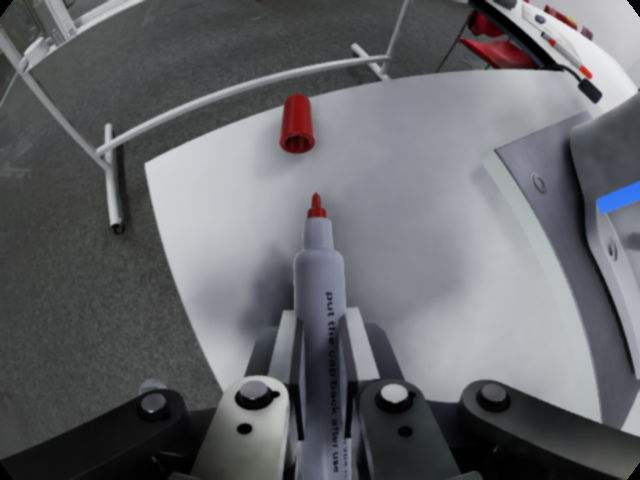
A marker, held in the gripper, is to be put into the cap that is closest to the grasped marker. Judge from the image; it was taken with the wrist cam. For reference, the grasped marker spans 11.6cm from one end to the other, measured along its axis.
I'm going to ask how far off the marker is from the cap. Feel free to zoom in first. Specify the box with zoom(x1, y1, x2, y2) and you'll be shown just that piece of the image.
zoom(220, 60, 420, 260)
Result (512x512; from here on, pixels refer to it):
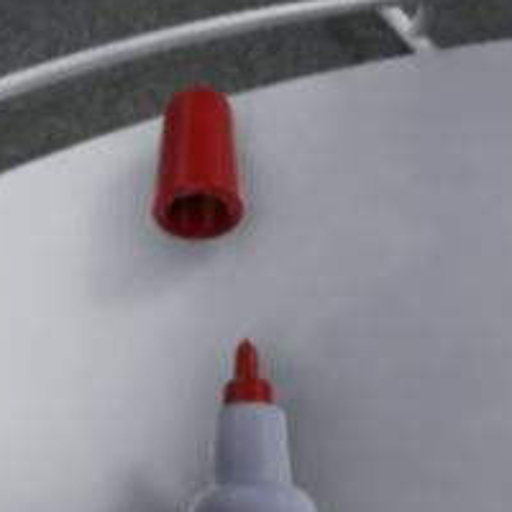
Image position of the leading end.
[245, 337]
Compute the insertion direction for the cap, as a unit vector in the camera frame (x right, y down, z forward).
[-0.04, -0.95, 0.30]
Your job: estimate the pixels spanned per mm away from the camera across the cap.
3.5
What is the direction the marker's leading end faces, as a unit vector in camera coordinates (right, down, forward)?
[-0.04, -0.95, 0.30]
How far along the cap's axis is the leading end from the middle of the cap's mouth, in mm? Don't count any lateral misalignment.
28.3 mm
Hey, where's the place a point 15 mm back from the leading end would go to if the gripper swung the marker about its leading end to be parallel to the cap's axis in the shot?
[249, 433]
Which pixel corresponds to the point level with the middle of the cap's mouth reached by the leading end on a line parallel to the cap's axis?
[239, 190]
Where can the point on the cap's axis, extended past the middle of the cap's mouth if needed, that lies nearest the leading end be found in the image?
[199, 359]
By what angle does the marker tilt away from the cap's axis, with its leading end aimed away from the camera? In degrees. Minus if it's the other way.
0
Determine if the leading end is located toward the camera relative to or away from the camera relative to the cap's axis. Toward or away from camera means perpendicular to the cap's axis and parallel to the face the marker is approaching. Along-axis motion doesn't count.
toward
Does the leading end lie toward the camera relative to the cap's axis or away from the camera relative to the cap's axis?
toward
